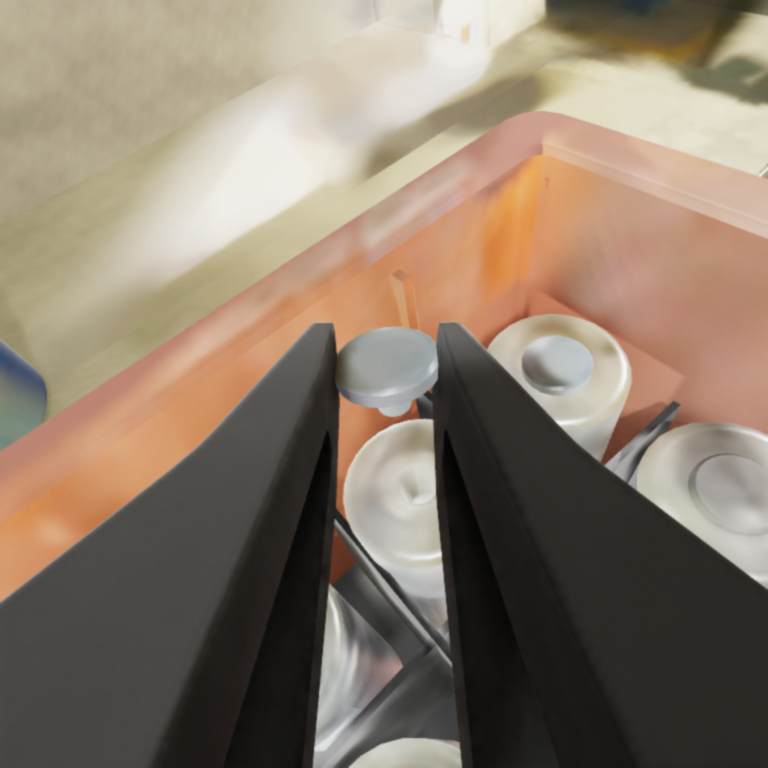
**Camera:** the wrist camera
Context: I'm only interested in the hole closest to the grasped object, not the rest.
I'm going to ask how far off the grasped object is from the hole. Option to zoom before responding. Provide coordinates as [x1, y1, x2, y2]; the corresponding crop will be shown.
[280, 280, 550, 550]
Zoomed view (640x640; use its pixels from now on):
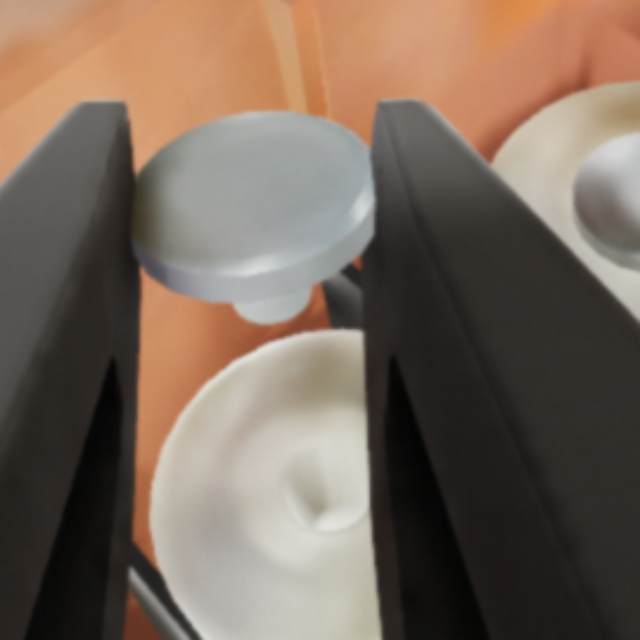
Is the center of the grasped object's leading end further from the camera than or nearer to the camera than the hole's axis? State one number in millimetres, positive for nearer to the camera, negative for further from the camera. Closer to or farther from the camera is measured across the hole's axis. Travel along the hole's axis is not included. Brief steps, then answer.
Bottom at [272, 295], hole at [327, 484]
Gap along the axis ≈ 34.0 mm
Pushed straight in, it lands at [328, 503]
Its miss has a component of 18.4 px nearer to the camera
Scale that way ≈ 10.55 px/mm
Offset = 18.4 / 10.55 = 1.7 mm
Final answer: 1.7
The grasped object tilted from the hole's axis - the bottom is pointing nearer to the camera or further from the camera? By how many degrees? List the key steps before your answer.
If it were straight, the grasped object would be seen about 34° from end-on
It's seen about 47° from end-on
Its upper end leans 47 - 34 = 13° further from the camera, so its bottom points nearer to the camera
Final answer: Nearer, 13°
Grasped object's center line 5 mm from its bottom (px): [260, 238]
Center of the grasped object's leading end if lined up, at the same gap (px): [271, 273]
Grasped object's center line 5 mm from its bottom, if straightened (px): [260, 252]
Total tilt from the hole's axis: 14°
